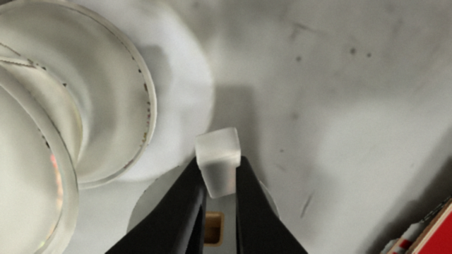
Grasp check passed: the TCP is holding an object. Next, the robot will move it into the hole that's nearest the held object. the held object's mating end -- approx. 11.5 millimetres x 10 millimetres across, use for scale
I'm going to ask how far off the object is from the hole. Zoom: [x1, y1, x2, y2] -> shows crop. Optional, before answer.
[130, 94, 290, 254]
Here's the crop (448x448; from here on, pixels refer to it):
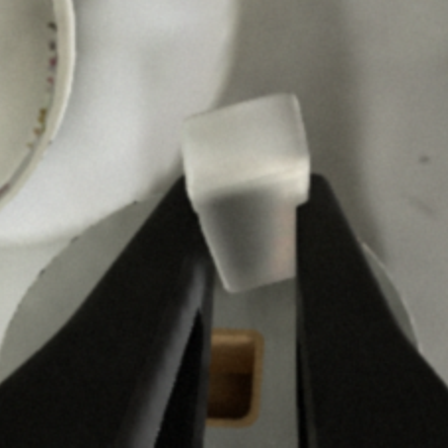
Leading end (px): (257, 254)
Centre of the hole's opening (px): (205, 376)
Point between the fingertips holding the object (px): (254, 211)
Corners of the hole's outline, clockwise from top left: (163, 333), (256, 336), (251, 421), (153, 417)
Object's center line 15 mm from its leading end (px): (247, 195)
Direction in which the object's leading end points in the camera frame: [0.06, 0.57, 0.82]
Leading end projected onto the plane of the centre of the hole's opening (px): (266, 316)
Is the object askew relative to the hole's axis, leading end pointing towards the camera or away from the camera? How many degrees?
0°
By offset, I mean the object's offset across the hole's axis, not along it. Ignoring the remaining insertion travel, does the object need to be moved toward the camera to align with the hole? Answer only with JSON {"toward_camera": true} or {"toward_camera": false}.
{"toward_camera": true}
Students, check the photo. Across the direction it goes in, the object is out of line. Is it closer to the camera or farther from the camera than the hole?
Farther
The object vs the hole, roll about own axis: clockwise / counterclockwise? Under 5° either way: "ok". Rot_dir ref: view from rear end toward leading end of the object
Counterclockwise
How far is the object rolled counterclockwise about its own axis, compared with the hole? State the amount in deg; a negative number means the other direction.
13
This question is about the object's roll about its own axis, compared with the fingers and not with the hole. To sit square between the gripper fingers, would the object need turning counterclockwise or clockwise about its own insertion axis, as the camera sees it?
Clockwise
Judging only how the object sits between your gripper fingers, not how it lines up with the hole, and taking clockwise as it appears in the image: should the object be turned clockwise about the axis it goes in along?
Yes
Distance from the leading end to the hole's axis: 11.6 mm
